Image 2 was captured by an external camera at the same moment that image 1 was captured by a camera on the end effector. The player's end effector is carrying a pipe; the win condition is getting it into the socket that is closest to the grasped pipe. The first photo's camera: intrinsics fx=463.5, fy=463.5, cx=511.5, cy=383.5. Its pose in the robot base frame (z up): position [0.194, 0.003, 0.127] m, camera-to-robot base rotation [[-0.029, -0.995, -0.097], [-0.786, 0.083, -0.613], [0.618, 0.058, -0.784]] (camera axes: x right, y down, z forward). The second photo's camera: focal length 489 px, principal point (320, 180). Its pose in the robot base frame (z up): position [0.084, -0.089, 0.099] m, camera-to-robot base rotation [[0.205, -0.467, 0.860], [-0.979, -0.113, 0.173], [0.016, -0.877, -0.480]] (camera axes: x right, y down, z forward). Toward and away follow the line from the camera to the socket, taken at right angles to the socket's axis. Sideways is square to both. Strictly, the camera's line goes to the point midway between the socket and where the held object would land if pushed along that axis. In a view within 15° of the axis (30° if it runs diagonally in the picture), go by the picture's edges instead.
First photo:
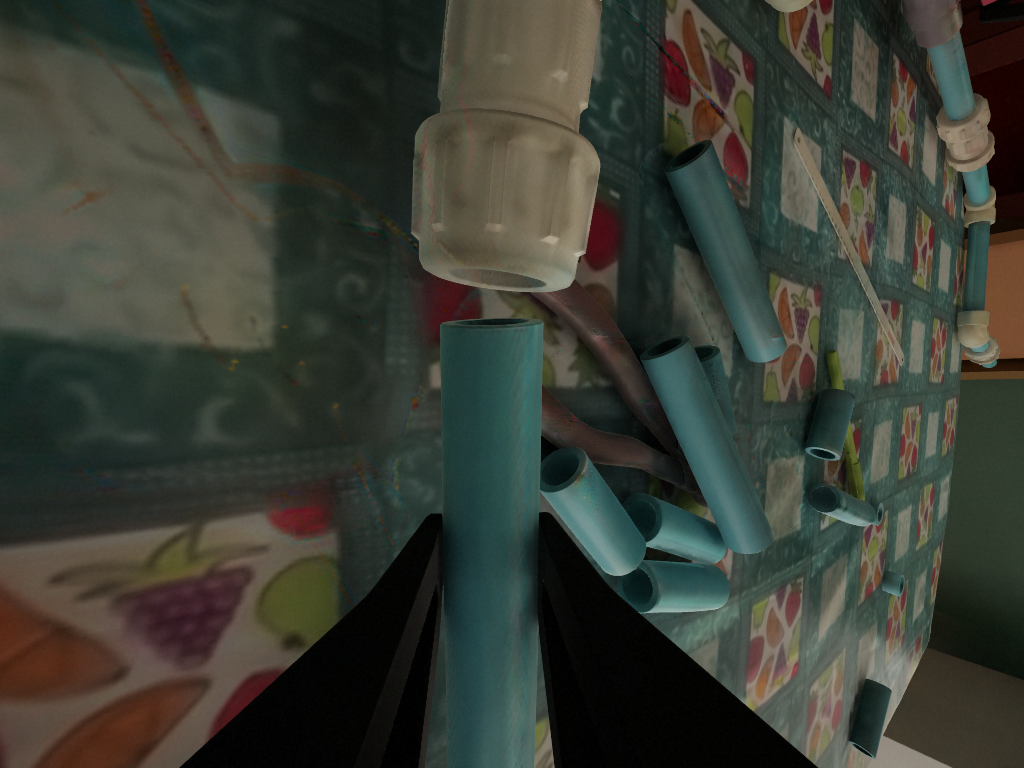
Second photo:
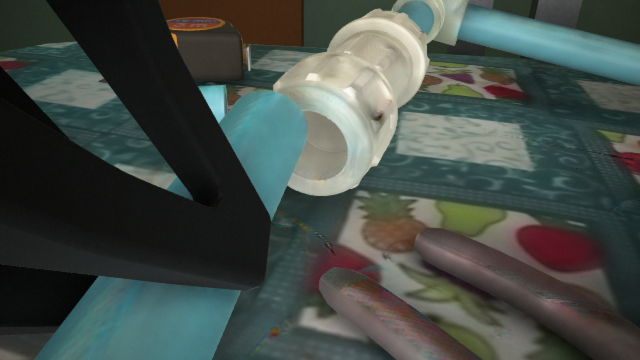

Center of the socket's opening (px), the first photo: (497, 279)
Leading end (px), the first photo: (491, 318)
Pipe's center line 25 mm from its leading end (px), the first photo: (491, 437)
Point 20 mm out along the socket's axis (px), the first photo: (487, 366)
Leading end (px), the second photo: (269, 125)
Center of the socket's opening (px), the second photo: (309, 146)
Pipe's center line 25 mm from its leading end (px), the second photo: (238, 177)
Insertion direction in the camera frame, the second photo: [0.34, -0.49, 0.80]
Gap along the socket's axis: 10 mm
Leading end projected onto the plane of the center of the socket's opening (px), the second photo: (284, 111)
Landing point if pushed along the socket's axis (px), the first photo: (497, 269)

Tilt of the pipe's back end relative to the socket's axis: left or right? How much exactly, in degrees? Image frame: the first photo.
6 degrees right

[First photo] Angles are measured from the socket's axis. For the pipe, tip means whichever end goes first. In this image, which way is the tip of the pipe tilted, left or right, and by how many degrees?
Left, 6 degrees

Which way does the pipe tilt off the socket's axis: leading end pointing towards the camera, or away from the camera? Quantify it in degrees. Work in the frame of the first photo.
7 degrees towards

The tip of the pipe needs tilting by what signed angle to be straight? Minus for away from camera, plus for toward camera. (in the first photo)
-7°

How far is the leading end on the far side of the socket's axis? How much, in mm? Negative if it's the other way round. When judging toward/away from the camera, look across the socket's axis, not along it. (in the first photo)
-12
